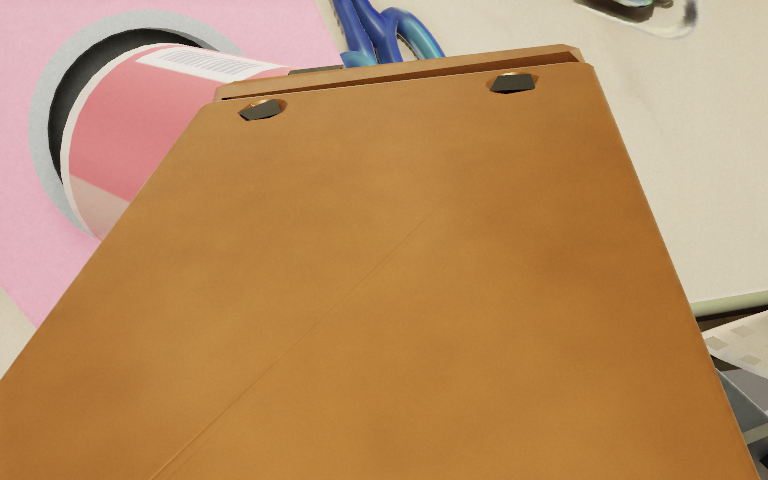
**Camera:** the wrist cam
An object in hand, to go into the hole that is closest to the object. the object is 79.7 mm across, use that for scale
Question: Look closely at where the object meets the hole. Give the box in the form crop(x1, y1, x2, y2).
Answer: crop(10, 0, 390, 380)
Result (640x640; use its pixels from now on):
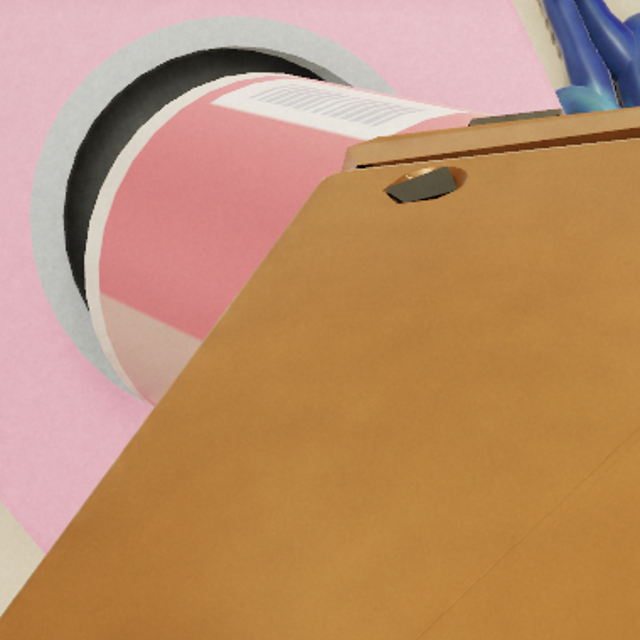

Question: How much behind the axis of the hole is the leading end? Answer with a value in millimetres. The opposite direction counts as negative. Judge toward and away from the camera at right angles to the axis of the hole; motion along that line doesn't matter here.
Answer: 0

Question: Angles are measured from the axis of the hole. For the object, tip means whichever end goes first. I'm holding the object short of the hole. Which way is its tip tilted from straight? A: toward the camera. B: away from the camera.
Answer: A

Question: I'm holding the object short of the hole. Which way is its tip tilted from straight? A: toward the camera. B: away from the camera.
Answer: A

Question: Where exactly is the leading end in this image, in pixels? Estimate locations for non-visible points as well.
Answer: (267, 261)

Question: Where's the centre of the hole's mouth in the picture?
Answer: (256, 229)

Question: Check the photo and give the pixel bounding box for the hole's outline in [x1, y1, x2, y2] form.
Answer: [65, 45, 421, 399]

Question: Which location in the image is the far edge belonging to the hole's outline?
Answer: (410, 288)

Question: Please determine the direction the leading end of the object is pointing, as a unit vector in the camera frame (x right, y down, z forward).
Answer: [-0.74, -0.28, 0.62]

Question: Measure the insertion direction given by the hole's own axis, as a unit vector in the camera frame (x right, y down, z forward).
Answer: [-0.52, -0.21, 0.83]

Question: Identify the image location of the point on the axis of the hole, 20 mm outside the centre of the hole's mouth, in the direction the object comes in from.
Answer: (280, 237)

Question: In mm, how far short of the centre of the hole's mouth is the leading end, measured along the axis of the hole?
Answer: 17 mm

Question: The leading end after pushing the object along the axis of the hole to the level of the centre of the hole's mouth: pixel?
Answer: (247, 252)

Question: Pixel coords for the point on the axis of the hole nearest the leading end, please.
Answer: (276, 236)
